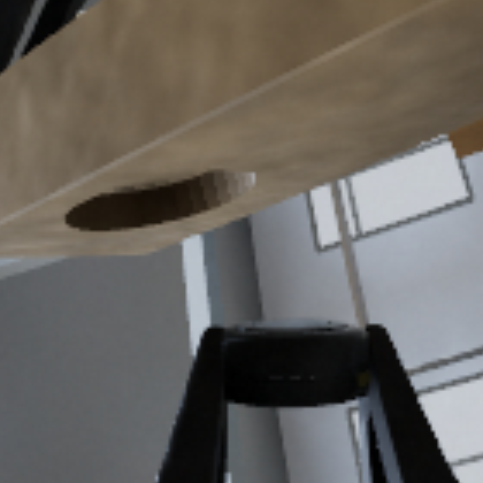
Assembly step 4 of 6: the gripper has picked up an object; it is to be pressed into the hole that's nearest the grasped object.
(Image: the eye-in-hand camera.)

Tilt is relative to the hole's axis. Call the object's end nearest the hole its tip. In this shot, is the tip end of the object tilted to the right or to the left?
It's tilted to the right.
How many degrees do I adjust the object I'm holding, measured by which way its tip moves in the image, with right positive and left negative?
-14°
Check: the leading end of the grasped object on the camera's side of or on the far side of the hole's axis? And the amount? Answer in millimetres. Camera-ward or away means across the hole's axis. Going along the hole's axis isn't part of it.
Hard to tell from this view: somewhere between 2.0 mm to the far side and 14.0 mm to the far side. I'd look again from closer, or from another side.
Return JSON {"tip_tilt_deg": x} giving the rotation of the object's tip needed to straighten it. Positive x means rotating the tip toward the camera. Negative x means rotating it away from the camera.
{"tip_tilt_deg": -8}
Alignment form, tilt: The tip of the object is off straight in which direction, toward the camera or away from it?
The tip is off straight by 8° toward the camera.
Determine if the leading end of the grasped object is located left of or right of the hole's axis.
Right
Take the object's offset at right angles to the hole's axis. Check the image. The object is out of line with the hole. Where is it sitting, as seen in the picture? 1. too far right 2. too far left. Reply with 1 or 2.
1
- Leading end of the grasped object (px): x=291, y=322
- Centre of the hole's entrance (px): x=161, y=203
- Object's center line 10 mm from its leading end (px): x=292, y=376
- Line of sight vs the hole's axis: 77°
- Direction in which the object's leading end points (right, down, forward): [-0.02, -0.97, 0.22]
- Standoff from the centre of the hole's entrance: 25.8 mm
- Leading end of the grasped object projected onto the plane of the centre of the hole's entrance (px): x=254, y=186
